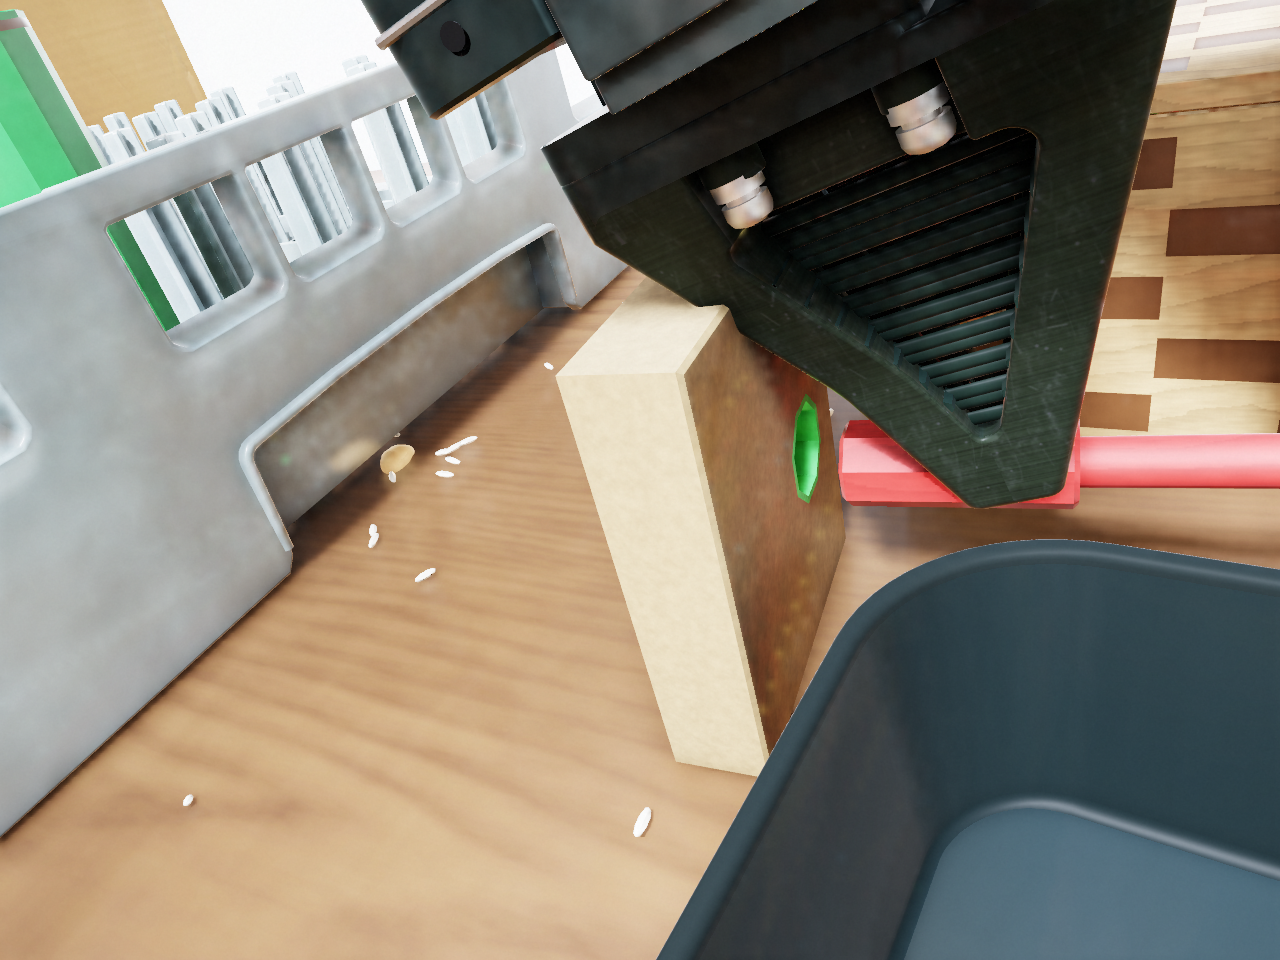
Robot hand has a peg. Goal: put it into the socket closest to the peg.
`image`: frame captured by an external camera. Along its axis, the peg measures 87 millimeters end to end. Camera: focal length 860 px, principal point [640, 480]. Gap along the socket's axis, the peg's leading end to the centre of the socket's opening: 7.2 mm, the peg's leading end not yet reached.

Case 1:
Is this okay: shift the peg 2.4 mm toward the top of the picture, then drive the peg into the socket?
Yes. It's already straight, so go ahead.

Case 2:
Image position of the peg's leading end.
[846, 463]

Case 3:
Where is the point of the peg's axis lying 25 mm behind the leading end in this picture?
[1002, 462]

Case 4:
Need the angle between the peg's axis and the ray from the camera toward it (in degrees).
78.1

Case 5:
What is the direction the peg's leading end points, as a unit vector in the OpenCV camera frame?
[-0.90, 0.00, 0.43]

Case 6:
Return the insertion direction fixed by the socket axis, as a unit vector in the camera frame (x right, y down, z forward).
[-0.90, -0.03, 0.43]

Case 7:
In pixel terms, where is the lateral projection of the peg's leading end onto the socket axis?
[847, 449]

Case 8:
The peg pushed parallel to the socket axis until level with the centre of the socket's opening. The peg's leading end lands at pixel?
[806, 462]

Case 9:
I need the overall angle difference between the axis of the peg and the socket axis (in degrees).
1.5

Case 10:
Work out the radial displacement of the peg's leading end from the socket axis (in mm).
2.5
